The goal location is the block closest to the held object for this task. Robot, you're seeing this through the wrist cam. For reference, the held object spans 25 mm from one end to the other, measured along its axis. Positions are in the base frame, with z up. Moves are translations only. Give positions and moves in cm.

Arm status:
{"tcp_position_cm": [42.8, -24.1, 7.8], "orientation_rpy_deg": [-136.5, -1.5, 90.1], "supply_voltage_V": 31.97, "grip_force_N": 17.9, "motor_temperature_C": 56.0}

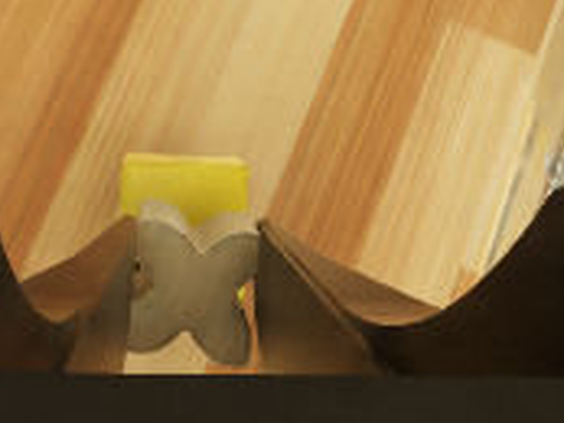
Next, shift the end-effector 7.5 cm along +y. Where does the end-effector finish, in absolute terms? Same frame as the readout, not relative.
[42.8, -16.6, 7.8]
